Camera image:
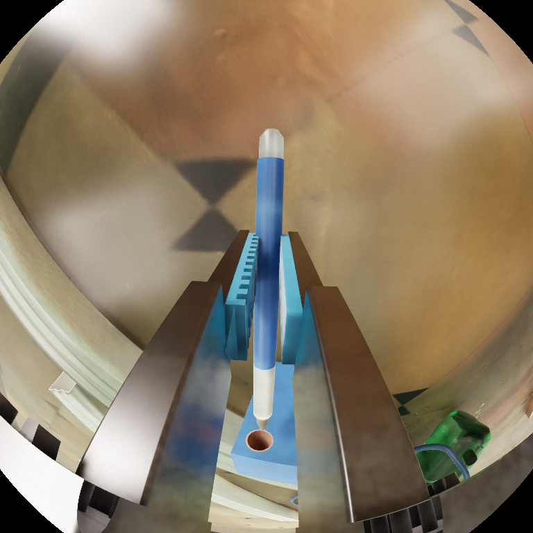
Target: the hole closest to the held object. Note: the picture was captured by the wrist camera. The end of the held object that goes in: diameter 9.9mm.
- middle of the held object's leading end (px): (262, 430)
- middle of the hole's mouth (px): (259, 440)
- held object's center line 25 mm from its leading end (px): (263, 403)
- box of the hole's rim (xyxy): [247, 430, 272, 450]
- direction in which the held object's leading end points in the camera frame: [-0.03, 0.97, 0.22]
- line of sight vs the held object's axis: 36°
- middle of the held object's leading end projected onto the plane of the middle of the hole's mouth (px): (262, 440)
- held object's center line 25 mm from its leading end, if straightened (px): (261, 408)

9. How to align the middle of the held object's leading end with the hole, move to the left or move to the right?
left

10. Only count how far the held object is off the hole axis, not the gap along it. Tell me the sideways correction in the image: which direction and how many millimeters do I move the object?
Left, 1.9 mm

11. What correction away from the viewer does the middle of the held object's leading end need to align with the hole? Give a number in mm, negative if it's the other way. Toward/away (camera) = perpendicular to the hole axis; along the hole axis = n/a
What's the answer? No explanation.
0.0

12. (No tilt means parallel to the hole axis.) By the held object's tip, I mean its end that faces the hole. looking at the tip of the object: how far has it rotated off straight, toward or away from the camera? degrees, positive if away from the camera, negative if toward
-8°

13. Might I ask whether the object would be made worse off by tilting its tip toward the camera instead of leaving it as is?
Yes

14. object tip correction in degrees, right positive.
3
